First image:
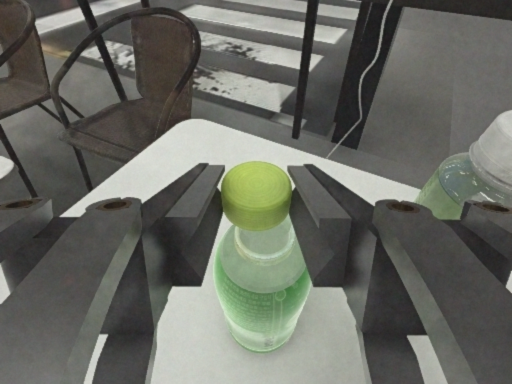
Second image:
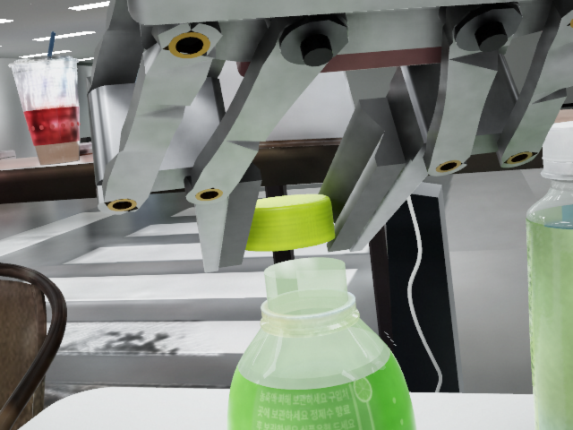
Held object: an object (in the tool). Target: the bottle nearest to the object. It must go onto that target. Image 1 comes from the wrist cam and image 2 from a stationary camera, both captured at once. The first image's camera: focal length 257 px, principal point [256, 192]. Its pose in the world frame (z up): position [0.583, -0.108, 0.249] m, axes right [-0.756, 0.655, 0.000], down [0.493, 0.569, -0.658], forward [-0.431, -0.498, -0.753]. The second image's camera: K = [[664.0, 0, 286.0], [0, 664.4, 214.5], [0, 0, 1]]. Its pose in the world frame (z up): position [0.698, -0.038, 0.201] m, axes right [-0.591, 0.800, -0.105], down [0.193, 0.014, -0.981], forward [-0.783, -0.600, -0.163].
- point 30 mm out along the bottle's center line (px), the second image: [294, 173]
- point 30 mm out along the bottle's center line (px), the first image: [267, 172]
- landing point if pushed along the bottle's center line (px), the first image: [256, 214]
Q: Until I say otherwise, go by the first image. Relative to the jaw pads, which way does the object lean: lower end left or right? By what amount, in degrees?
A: 0°
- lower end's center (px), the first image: [256, 203]
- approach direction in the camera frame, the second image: [0.11, 0.98, 0.16]
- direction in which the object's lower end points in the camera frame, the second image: [0.11, 0.99, 0.13]
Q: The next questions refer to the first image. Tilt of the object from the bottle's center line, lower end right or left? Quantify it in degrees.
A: 0°
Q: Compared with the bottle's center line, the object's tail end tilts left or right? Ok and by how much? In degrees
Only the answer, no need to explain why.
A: 0°
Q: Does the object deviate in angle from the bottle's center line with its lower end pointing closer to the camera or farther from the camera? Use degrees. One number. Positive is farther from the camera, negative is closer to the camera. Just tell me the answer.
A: -2
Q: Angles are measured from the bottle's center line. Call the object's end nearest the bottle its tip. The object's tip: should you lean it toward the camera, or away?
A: away
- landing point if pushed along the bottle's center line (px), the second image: [290, 268]
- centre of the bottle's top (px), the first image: [265, 218]
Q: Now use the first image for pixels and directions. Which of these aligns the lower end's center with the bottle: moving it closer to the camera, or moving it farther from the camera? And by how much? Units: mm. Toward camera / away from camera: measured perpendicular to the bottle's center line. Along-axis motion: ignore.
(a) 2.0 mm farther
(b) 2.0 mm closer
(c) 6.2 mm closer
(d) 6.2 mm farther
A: b
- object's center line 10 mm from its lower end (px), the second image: [283, 209]
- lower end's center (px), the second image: [287, 241]
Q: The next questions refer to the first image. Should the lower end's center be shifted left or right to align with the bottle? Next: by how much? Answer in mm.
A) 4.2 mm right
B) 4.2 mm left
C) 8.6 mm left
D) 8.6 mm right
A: A
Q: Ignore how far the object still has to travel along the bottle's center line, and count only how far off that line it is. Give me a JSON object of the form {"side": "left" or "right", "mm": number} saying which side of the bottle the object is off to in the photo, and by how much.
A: {"side": "left", "mm": 4.2}
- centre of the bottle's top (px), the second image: [304, 267]
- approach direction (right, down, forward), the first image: [0.00, 0.66, 0.75]
